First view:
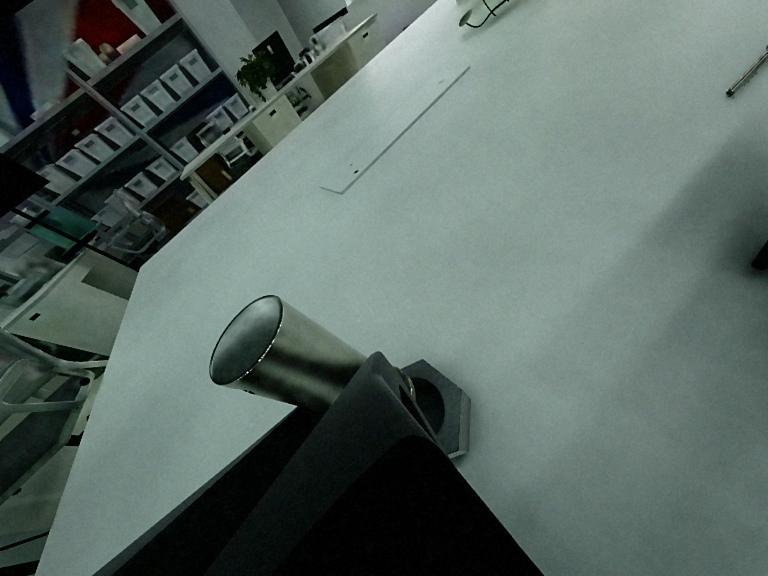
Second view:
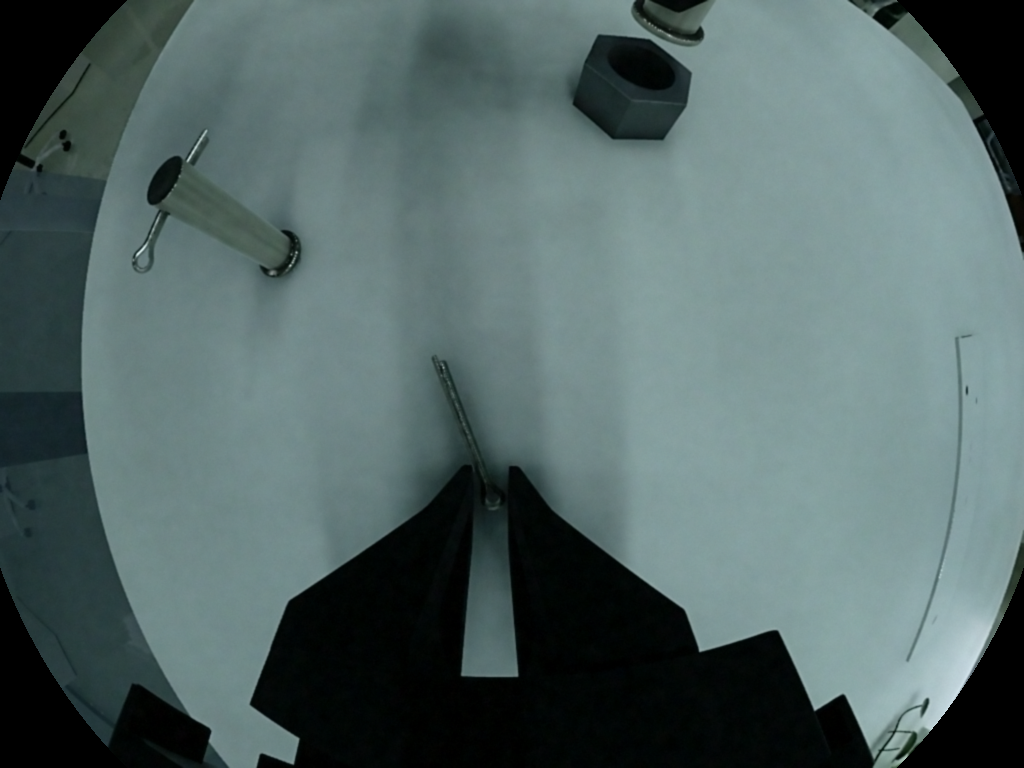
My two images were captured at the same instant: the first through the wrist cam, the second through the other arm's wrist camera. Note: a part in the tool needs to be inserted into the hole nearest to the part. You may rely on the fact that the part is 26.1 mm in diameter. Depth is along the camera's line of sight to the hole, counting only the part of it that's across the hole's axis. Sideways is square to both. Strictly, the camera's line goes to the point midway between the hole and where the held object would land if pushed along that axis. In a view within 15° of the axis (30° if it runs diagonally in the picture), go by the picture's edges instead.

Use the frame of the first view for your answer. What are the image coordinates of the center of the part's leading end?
[385, 399]

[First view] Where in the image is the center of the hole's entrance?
[415, 408]

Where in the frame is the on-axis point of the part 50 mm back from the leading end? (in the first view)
[294, 357]

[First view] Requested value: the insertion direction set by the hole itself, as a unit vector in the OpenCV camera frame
[0.44, 0.53, 0.72]

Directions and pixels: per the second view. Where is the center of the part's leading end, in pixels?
[666, 24]

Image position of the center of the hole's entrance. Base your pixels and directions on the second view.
[642, 65]

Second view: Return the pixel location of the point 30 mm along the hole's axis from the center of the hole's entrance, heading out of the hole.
[669, 8]

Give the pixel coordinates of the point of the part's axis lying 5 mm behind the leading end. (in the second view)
[671, 14]

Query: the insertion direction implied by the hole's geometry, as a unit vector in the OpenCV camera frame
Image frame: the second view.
[-0.04, 0.01, 1.00]

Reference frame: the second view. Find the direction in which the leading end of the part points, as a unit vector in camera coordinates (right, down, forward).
[-0.07, 0.00, 1.00]

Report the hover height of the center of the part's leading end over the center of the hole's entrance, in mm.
20.6 mm

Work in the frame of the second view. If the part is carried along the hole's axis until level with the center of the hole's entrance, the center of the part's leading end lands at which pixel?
[648, 61]

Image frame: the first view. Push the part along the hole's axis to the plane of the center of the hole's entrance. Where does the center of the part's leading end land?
[405, 407]

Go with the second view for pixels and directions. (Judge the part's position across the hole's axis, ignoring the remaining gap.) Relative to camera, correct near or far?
Near

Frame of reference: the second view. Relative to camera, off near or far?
Far

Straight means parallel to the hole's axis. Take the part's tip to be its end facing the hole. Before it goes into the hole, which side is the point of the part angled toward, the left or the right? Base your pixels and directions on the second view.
It's angled toward the left.

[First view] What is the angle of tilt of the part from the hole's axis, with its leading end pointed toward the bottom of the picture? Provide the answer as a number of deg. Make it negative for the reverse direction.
1.3
